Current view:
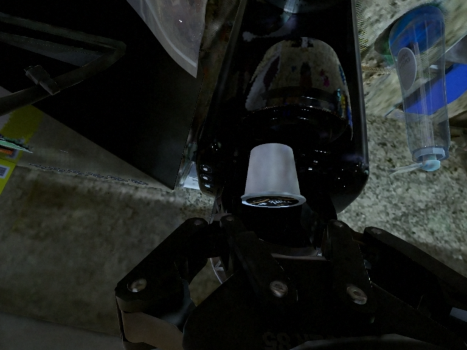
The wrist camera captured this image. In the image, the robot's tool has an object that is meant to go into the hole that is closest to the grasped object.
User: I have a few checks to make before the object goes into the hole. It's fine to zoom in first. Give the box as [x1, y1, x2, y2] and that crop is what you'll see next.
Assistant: [190, 80, 360, 250]
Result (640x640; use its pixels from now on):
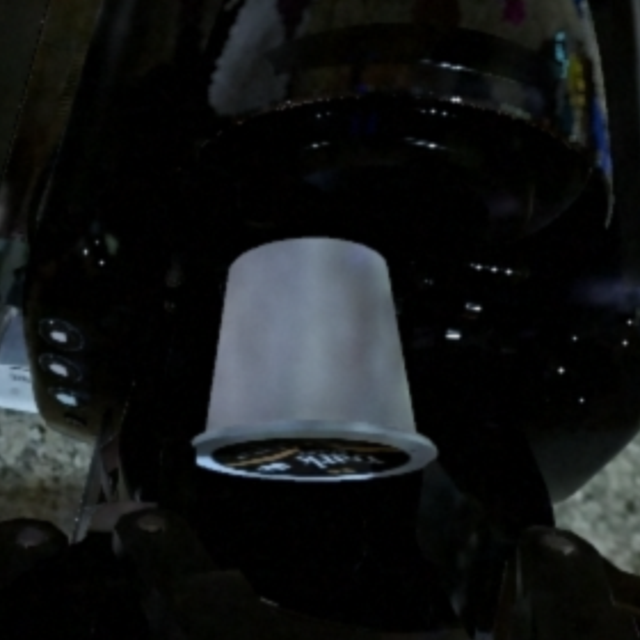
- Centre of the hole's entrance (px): [375, 221]
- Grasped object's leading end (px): [306, 274]
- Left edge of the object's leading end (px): [228, 276]
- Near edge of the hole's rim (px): [386, 165]
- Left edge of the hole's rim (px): [272, 214]
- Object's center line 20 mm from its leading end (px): [307, 356]
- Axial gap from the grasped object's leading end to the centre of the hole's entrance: 12.6 mm
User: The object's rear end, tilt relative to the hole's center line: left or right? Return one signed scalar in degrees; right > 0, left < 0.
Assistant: 7
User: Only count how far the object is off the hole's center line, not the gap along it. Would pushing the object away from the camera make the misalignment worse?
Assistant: Yes
